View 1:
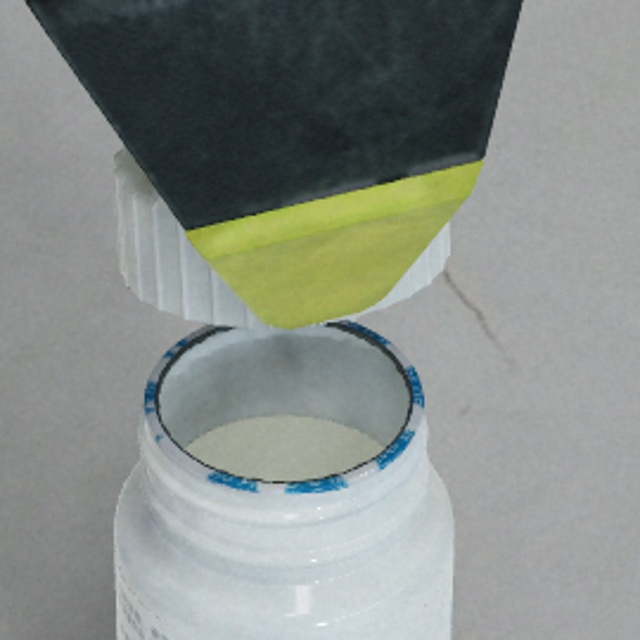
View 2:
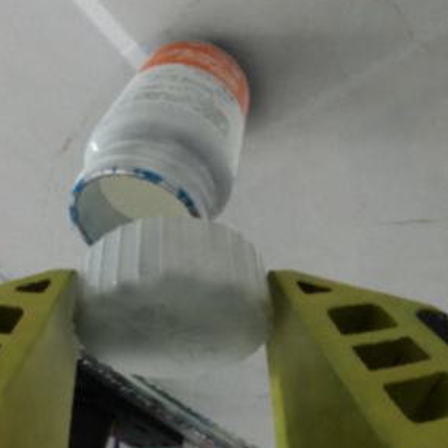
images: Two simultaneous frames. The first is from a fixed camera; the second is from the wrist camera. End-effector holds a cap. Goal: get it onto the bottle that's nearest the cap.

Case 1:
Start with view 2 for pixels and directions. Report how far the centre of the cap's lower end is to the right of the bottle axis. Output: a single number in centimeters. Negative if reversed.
1.29

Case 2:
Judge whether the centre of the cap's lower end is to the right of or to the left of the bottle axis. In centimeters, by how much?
right, 1.29 cm

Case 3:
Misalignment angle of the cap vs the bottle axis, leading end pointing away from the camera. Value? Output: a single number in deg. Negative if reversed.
4

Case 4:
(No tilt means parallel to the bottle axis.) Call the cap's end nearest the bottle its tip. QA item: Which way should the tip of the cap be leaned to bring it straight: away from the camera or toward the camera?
The tip should be leaned 4° toward the camera.
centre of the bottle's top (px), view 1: (283, 397)
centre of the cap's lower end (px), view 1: (284, 257)
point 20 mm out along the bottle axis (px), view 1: (283, 274)
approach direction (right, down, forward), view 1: [0.03, 0.76, 0.65]
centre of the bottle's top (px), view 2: (134, 226)
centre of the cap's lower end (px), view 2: (172, 281)
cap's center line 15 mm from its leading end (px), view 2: (173, 336)
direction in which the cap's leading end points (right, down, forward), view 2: [0.00, -0.55, 0.84]
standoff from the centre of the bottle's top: 1.22 cm
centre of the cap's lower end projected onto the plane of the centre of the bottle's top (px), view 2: (183, 244)
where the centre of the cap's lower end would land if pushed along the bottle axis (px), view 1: (284, 331)
